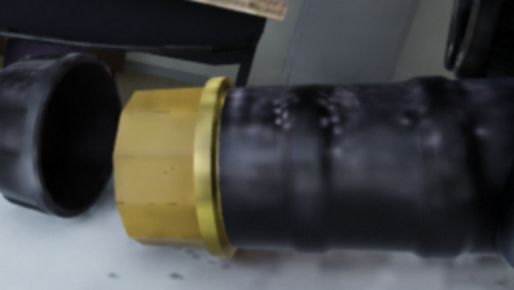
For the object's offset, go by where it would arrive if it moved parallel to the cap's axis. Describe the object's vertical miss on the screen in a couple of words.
Too far down
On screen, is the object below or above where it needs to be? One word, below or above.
below
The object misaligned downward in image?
Yes
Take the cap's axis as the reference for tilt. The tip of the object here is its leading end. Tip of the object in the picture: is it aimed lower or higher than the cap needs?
lower
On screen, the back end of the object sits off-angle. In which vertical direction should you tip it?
Down
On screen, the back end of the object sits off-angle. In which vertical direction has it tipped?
Up
